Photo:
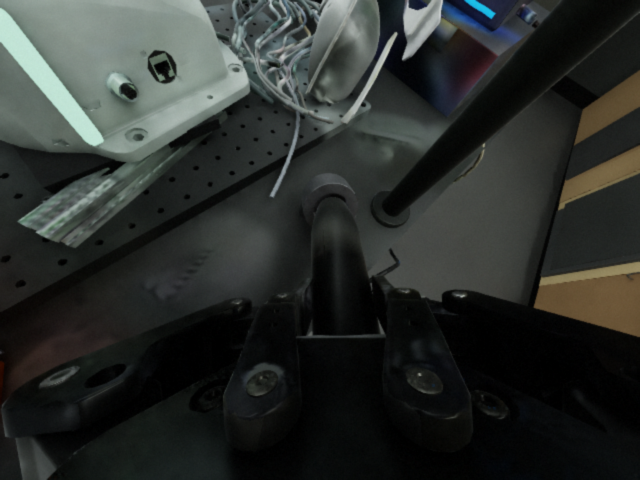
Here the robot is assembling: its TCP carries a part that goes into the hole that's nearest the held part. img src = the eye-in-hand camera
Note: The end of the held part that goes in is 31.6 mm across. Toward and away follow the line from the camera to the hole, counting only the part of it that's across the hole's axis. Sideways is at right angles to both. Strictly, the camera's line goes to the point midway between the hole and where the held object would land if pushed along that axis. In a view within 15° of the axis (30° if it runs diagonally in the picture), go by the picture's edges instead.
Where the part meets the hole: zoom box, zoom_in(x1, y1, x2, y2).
zoom_in(230, 150, 430, 350)
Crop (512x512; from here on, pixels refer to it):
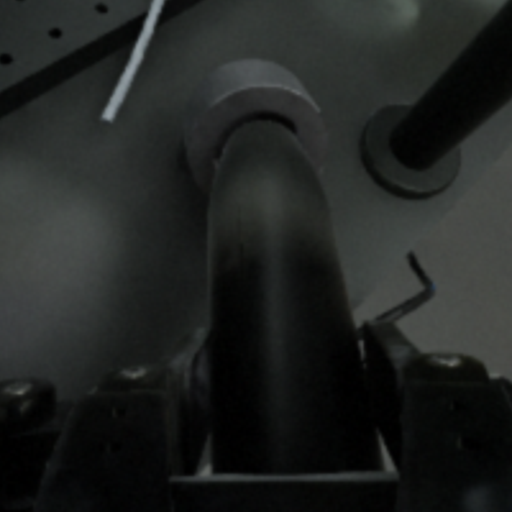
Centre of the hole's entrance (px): (259, 154)
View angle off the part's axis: 43°
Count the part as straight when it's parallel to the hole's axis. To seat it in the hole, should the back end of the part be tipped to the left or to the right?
right
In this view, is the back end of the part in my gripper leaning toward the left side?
Yes
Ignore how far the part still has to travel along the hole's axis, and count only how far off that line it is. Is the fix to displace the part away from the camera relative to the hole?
Yes
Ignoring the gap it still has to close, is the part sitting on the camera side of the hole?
Yes
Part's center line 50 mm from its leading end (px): (273, 261)
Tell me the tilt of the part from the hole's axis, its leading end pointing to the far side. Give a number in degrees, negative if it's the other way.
-13
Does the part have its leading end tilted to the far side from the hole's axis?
No
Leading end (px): (260, 145)
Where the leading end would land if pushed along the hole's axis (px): (258, 139)
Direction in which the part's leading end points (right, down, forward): [-0.04, -0.79, 0.61]
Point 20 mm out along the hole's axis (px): (269, 181)
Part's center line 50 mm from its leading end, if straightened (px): (292, 227)
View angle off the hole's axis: 30°
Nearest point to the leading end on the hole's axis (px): (261, 160)
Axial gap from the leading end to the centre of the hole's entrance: 5 mm
